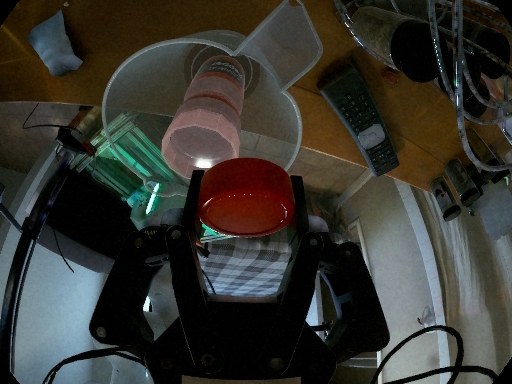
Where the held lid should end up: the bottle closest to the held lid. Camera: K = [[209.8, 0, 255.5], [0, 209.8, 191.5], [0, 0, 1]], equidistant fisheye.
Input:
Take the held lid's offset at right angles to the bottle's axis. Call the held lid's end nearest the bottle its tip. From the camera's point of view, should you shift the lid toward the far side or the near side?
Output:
The near side
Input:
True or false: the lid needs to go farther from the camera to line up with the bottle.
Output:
False
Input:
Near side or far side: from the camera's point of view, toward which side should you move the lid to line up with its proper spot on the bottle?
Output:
Near side
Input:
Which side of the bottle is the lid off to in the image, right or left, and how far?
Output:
Right, 31 mm
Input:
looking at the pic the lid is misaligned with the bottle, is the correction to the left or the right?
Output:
to the left
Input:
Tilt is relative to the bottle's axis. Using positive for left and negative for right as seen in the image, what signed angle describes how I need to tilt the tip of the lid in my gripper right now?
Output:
-2°
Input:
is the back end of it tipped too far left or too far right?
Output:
right
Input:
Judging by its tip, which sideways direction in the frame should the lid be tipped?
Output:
Right
